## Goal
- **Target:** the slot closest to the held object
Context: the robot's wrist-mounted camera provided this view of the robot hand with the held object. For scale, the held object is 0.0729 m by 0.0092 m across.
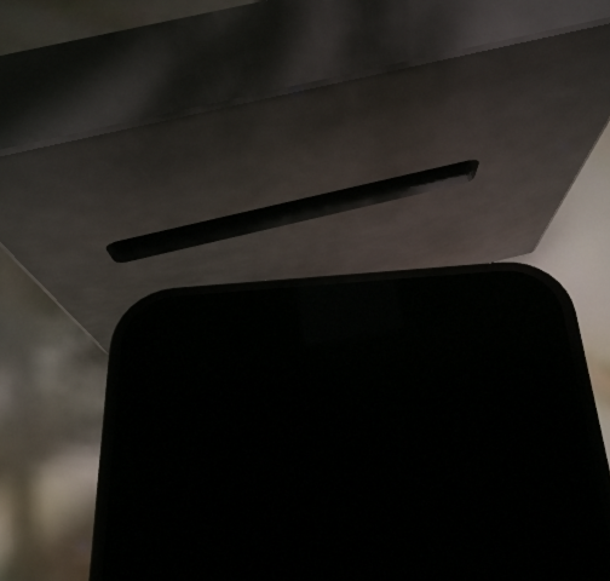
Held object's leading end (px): [338, 284]
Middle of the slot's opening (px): [297, 211]
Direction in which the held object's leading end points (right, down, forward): [-0.05, -0.88, 0.48]
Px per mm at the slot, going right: 5.1
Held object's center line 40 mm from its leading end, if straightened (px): [405, 529]
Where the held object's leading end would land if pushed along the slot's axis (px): [304, 160]
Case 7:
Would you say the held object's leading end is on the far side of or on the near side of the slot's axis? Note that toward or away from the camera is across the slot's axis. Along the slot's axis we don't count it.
Near side
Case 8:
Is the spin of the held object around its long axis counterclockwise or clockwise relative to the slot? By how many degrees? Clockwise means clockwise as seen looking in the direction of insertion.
Counterclockwise, 2°
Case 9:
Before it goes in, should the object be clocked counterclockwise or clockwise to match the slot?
clockwise
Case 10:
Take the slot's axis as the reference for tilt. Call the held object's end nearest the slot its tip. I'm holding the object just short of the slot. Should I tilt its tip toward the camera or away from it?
Toward the camera.
